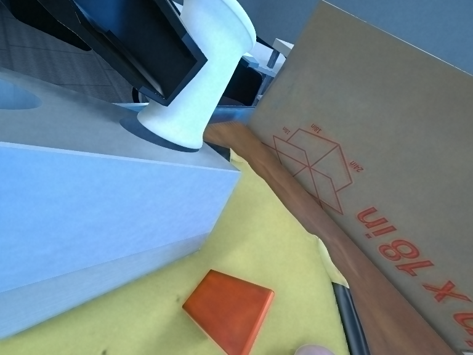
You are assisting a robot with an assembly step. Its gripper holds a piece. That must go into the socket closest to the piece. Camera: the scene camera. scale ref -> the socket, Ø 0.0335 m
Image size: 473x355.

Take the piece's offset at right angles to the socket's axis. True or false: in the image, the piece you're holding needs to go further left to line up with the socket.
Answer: True

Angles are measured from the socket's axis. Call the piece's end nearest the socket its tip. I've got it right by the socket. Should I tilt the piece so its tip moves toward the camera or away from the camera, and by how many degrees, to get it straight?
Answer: Tip toward the camera, 3°

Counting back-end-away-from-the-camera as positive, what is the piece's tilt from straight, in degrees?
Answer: -3 degrees

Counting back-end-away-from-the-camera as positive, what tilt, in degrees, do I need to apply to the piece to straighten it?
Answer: 3 degrees

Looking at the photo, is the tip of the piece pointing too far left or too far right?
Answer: It's pointing too far left.

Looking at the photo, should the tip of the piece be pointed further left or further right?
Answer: It should be pointed further right.

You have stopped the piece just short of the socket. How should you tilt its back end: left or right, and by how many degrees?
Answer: Left, 4°
